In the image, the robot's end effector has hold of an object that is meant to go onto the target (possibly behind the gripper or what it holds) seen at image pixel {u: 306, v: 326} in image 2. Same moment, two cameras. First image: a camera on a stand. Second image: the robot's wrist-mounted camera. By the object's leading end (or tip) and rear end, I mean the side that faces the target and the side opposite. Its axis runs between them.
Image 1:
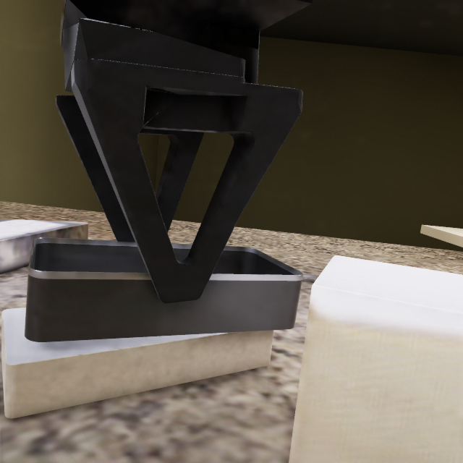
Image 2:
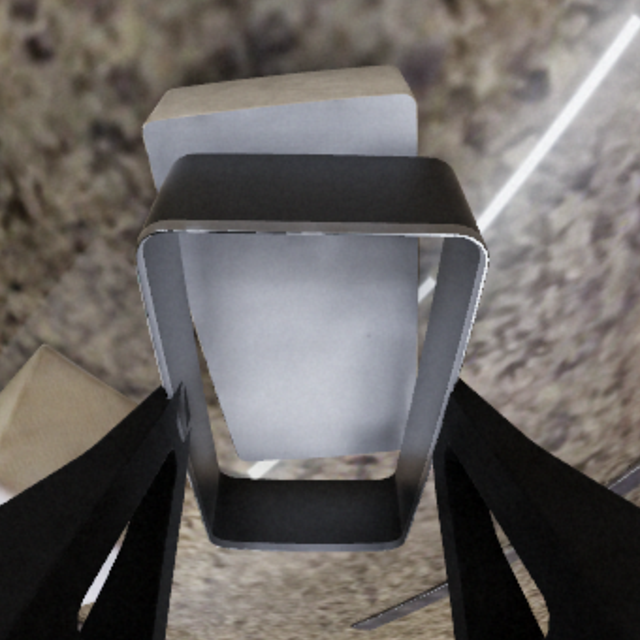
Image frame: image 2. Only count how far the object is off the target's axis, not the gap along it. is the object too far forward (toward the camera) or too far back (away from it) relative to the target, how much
too far back, 9 mm
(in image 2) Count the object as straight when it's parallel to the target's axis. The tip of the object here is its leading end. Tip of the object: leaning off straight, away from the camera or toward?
Toward
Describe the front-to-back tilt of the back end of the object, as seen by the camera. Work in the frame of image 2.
Leaning away from the camera
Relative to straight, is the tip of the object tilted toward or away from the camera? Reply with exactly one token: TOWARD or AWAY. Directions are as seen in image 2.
TOWARD
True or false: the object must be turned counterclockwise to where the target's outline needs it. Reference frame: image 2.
True
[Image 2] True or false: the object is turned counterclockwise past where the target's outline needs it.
False
